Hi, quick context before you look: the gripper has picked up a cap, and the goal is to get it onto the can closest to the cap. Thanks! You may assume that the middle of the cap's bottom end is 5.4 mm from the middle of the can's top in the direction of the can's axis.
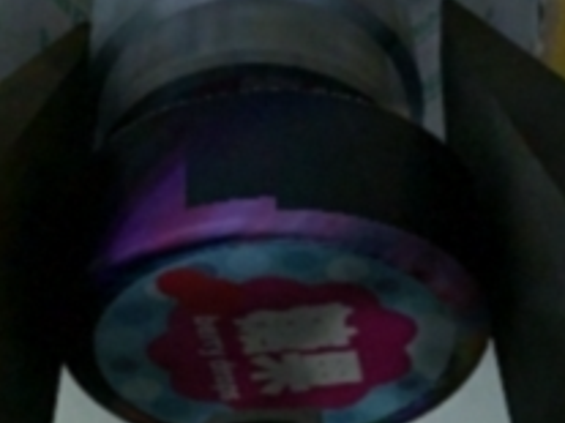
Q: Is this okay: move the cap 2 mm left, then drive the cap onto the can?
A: Not yet. Swing the cap's rear end 10 degrees toward the camera, pivoting on its leading end. Then make that move, and slide it straight on.
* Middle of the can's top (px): [254, 192]
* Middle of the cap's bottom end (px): [271, 222]
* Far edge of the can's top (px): [258, 309]
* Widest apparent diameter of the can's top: 328 px
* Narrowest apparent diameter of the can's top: 244 px
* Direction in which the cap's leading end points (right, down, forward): [-0.02, -0.69, 0.73]
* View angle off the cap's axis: 54 degrees
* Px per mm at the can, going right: 8.2
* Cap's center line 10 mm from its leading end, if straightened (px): [273, 283]
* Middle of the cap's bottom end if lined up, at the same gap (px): [255, 222]
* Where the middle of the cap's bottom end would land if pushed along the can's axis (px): [270, 191]
